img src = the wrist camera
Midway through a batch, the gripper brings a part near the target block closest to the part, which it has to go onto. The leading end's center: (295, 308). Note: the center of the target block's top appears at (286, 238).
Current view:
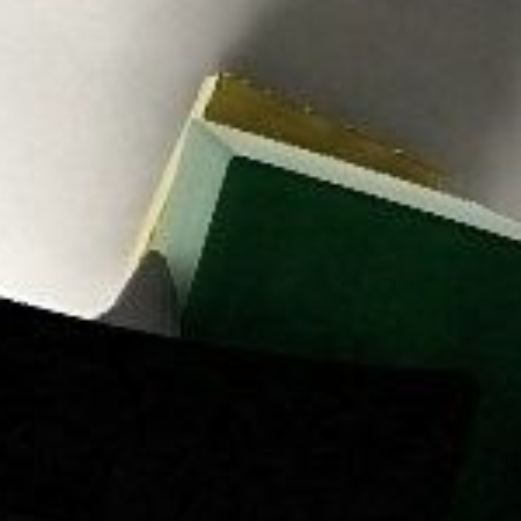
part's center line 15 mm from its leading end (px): (315, 337)
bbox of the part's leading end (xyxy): [106, 115, 481, 474]
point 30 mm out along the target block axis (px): (313, 266)
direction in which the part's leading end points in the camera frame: [-0.15, -0.25, 0.96]
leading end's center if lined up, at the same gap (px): (317, 271)
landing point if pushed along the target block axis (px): (268, 269)
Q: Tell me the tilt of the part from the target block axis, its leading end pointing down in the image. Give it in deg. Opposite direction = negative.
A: -3
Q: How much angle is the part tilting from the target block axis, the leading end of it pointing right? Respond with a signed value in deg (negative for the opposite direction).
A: -2
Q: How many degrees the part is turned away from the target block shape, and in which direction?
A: 7° counterclockwise
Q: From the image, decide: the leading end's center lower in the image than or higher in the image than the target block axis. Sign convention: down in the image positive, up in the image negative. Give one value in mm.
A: 6
